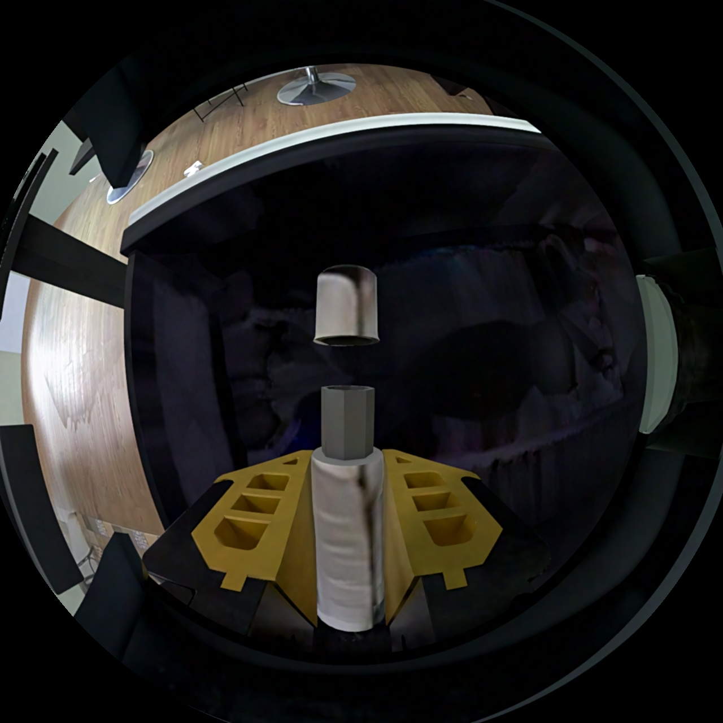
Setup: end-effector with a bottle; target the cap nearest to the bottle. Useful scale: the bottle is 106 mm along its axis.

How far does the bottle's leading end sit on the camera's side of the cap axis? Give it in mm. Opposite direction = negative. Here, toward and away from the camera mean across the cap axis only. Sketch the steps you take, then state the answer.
Leading end at (347, 387), cap at (346, 341)
Gap along the axis ≈ 16.3 mm
Pushed straight in, it lands at (347, 337)
Its miss has a component of 3.5 px towards the camera
Scale that way ≈ 0.49 px/mm
Offset = 3.5 / 0.49 = 7.1 mm
So: 7.1

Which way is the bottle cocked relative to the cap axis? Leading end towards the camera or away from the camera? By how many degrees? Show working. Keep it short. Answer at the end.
If it were straight, the bottle would be seen about 91° from end-on
It's seen about 95° from end-on
Its rear end leans 95 - 91 = 4° away from the camera, so its leading end points towards the camera
So: towards, 4°

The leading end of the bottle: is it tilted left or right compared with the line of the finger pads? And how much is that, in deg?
0°

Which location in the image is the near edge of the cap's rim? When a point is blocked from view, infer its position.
(346, 336)

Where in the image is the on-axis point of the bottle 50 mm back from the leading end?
(348, 521)

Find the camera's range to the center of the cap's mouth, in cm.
9.5 cm

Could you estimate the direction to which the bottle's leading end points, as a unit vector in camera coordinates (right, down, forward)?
[0.01, -1.00, 0.01]

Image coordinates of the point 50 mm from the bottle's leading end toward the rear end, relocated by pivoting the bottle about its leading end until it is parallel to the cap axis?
(349, 526)

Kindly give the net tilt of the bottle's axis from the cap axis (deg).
4°
